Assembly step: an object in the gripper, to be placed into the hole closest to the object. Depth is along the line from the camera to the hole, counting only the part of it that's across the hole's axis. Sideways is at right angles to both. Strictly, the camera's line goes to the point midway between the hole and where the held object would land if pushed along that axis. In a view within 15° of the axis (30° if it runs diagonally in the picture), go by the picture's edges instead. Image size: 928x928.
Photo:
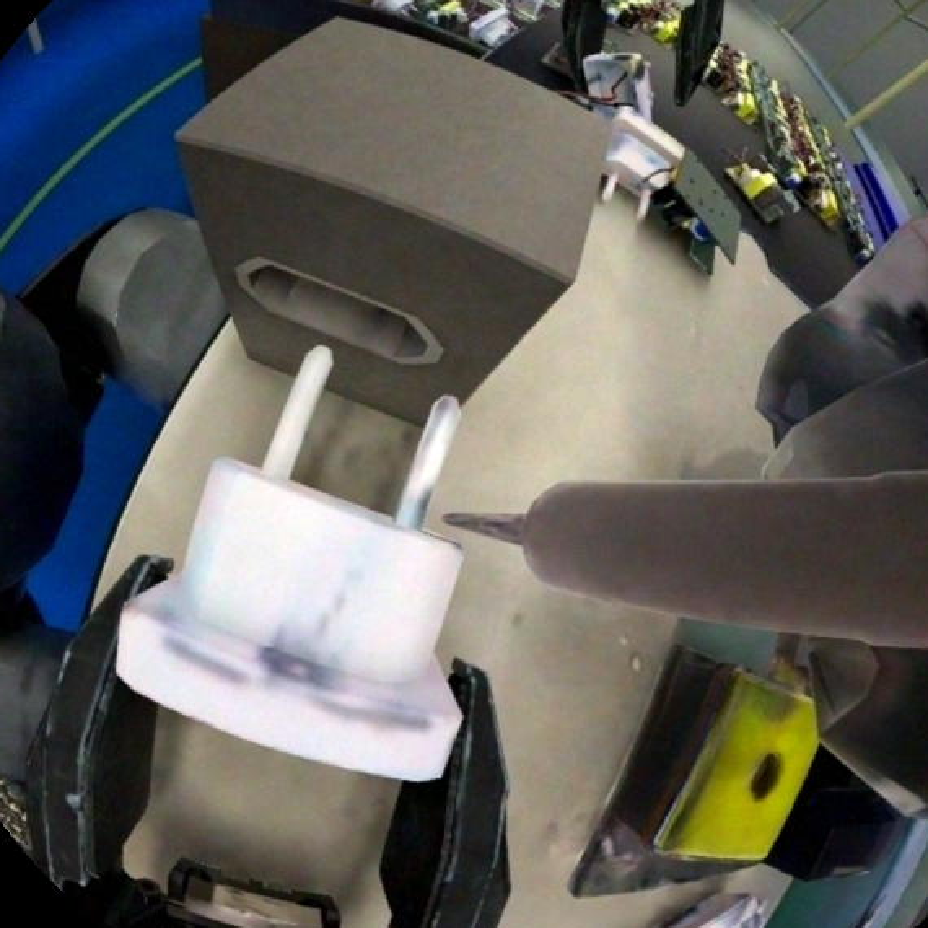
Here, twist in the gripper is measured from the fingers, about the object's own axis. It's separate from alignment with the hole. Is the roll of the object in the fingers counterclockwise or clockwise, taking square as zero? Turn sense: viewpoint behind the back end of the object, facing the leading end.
counterclockwise
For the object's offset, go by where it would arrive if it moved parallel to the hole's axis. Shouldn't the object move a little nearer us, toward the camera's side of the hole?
No
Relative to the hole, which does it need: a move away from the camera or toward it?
away
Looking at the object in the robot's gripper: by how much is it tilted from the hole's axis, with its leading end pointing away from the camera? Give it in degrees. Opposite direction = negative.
-9
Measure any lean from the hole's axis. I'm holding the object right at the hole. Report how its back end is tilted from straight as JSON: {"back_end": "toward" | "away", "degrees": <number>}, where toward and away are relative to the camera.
{"back_end": "away", "degrees": 9}
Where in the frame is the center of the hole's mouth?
(334, 313)
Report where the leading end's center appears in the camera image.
(387, 372)
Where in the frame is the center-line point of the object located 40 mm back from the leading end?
(297, 648)
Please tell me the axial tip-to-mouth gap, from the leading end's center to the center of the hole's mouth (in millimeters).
13.6 mm
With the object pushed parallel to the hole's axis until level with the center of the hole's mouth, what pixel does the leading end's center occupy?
(422, 296)
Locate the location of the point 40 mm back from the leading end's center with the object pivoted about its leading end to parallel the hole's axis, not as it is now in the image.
(287, 663)
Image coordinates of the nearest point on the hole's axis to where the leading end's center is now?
(301, 377)
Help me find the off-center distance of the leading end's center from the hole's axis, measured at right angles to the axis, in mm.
21.5 mm
